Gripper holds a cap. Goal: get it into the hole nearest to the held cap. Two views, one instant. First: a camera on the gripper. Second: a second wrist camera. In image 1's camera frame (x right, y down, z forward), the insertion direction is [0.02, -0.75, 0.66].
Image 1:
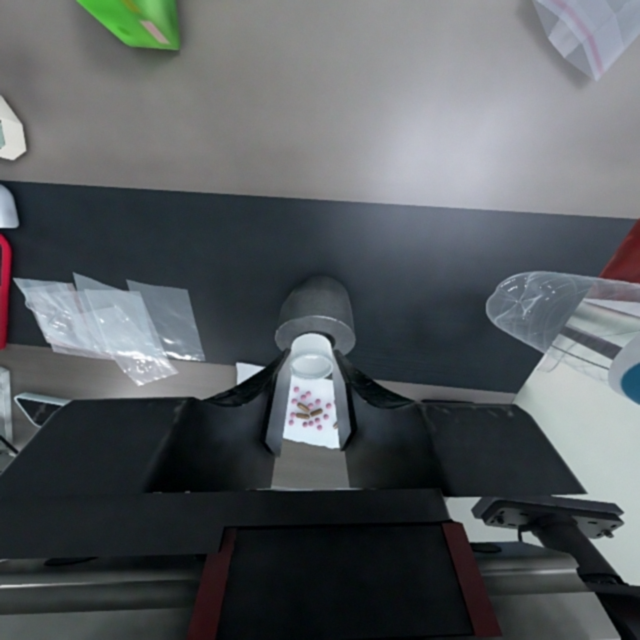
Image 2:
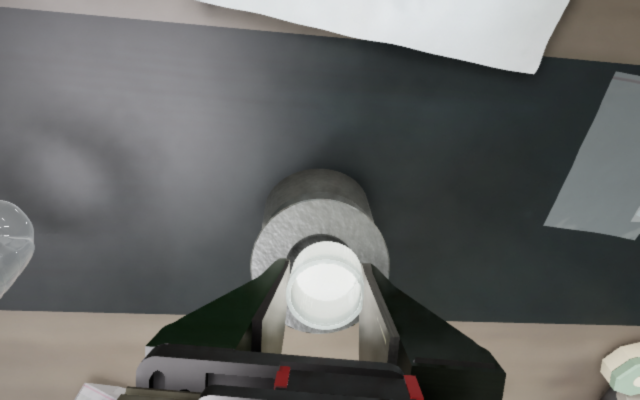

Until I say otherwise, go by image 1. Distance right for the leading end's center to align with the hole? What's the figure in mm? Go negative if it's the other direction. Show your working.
Leading end at (311,346), hole at (315,343)
Gap along the axis ≈ 3.5 mm
Pushed straight in, it lands at (311,342)
Its miss has a component of 3.7 px left
Scale that way ≈ 1.23 px/mm
Offset = 3.7 / 1.23 = 3.0 mm
Answer: 3.0
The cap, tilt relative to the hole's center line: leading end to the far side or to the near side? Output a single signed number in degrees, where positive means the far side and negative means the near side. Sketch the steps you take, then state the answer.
Leading end at (311,346)
20 mm back along its center line: (311,367)
If it were straight, that would be at (310,369)
The difference has a component of 1.9 px to the near side
At about 0.63 px/mm, that's 1.9 / 0.63 = 3.0 mm
Its tail end leans asin(3.0 / 20) = 9° that way, so its leading end points to the far side
Answer: 9
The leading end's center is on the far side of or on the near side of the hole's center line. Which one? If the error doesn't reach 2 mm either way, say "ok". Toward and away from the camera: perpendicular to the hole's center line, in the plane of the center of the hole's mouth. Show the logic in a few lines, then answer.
Image 1: leading end at (311,346), hole at (315,343)
Image 2: leading end at (326,271), hole at (320,268)
Let g be the gap along the axis, d the offset away from image 1's camera, and s the offset to the right in image 1
s ≈ -3.0 mm
In image 1 it looks 2.7 mm out along the axis: 0.83 g + 0.56 d + 0.01 s = 2.7
In image 2 it looks 1.6 mm out along the axis: 0.3 g - 0.95 d - 0.11 s = 1.6
Solving: g = 3.5 mm, d = -0.2 mm
Answer: ok
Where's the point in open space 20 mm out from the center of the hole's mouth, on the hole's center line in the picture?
(314,365)
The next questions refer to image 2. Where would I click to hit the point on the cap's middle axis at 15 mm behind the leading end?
(326,287)
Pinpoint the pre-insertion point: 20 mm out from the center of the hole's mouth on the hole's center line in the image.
(320,283)
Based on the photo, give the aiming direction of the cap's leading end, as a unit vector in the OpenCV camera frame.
[0.03, -0.27, 0.96]
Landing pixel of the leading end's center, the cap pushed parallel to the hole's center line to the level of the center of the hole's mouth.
(326,269)
